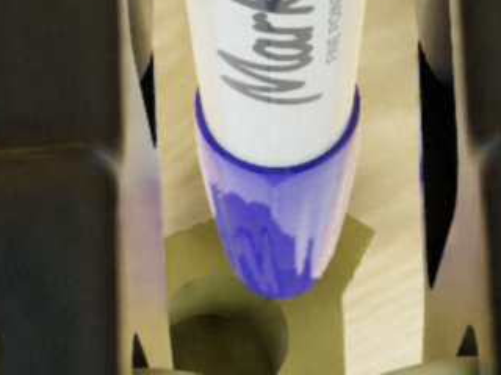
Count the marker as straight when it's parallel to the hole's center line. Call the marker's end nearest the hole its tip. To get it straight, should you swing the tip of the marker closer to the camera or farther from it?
closer
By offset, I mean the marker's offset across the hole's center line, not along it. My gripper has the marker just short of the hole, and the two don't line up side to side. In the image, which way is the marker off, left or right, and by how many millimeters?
Right, 4 mm
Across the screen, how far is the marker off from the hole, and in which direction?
4 mm to the right
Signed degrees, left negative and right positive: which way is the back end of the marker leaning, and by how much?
-9°
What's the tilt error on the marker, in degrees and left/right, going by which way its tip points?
9° right
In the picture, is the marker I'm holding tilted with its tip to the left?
No
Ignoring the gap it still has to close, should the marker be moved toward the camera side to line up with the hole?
Yes
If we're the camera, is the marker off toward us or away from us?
away from us
